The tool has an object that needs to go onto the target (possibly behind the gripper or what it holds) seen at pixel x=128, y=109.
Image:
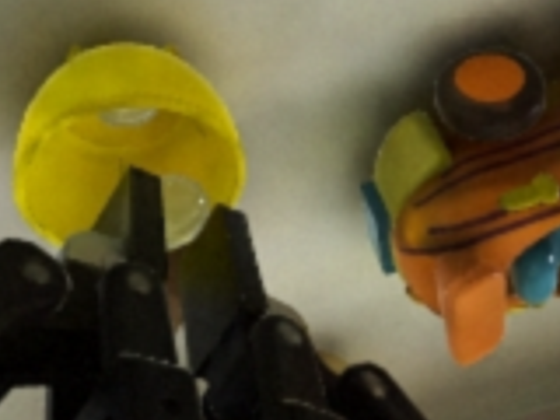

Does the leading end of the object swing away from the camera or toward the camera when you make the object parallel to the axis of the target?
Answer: Toward
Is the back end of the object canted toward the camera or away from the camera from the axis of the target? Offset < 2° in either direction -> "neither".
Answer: Toward
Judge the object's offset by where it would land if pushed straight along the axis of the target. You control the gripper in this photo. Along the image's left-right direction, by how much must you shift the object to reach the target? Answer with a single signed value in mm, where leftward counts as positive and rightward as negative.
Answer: +6.1 mm
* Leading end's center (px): [167, 206]
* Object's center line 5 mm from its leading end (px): [169, 218]
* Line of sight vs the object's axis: 35°
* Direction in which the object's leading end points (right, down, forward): [-0.16, -0.50, 0.85]
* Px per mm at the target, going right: 3.7
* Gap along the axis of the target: 36.2 mm
